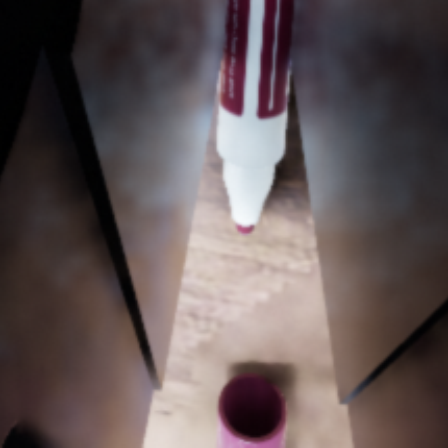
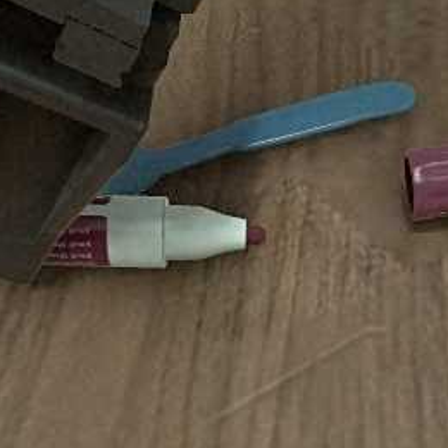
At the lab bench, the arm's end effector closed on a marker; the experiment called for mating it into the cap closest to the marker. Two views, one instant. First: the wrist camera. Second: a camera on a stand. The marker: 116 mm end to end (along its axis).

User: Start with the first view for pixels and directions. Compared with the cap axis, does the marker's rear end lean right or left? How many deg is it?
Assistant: right, 1°
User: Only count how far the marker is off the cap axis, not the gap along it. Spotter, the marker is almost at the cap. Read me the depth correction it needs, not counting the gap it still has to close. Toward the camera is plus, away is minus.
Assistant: +6.4 mm
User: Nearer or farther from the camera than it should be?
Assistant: farther
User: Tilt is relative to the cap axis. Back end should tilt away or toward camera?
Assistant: away
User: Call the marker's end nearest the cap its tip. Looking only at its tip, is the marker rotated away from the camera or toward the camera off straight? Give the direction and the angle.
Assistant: Away from the camera, 12°
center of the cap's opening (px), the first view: [252, 405]
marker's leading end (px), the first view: [244, 231]
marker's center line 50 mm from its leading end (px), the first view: [256, 50]
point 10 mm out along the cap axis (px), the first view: [254, 360]
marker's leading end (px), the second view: [265, 234]
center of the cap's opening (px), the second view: [409, 185]
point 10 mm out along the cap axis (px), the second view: [367, 190]
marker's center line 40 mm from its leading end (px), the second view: [99, 230]
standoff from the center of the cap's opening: 35.7 mm
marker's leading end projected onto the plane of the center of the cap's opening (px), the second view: [411, 216]
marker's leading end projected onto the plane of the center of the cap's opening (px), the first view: [236, 377]
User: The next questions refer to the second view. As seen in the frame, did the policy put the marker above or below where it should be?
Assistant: Below
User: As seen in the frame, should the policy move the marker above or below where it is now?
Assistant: Above
